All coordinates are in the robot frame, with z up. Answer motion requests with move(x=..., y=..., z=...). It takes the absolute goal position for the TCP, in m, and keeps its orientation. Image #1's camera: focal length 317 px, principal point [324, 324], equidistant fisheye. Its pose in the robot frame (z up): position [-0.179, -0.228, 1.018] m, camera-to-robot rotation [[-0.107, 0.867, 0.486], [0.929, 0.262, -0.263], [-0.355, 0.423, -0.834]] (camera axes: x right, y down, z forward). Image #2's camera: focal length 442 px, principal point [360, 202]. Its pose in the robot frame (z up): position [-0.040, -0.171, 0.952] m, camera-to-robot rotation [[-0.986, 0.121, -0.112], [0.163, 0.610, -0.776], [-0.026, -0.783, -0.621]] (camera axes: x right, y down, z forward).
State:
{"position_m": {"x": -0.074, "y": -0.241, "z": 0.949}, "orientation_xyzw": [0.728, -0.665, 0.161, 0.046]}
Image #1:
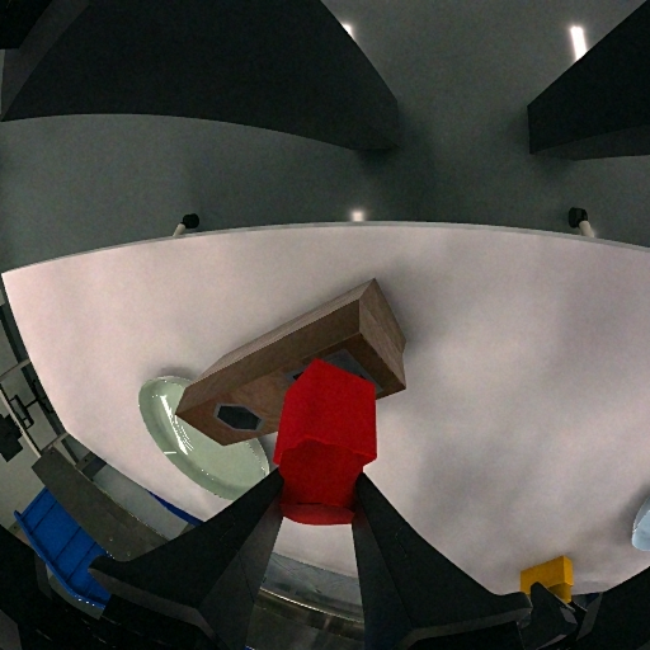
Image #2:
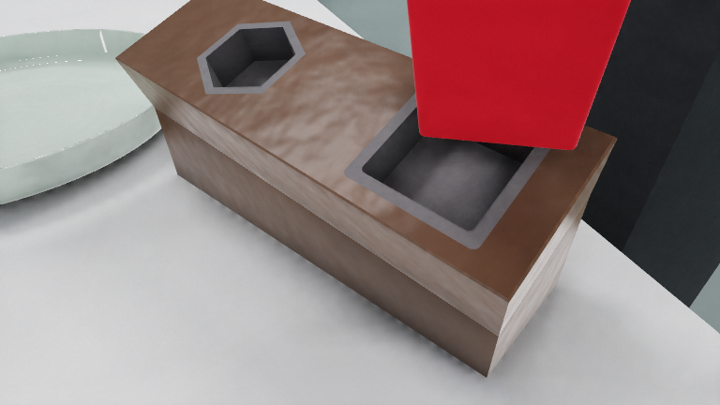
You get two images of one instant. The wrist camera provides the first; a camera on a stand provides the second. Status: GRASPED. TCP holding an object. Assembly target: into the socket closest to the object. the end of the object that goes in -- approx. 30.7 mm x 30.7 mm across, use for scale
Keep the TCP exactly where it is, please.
move(x=-0.074, y=-0.241, z=0.949)
